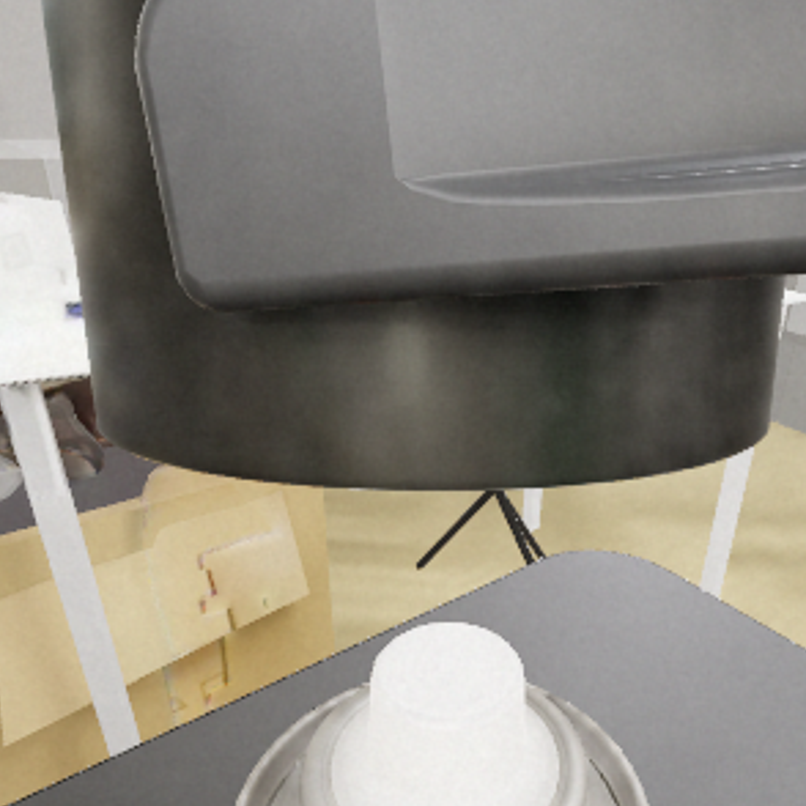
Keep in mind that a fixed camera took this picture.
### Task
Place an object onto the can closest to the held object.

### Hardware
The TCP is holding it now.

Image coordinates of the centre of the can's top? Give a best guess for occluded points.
(449, 666)

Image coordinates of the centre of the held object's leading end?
(446, 404)

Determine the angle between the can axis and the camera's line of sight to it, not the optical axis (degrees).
48

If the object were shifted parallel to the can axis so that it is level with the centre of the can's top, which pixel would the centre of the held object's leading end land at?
(442, 675)

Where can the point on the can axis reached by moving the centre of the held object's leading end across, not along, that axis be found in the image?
(455, 398)

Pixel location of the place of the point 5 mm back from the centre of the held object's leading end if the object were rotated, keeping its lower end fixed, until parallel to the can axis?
(447, 347)

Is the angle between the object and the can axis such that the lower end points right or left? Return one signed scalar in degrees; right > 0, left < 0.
1

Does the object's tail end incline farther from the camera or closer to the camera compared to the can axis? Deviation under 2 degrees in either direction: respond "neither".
farther

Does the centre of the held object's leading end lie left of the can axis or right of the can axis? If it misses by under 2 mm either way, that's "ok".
ok

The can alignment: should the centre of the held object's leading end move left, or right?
right
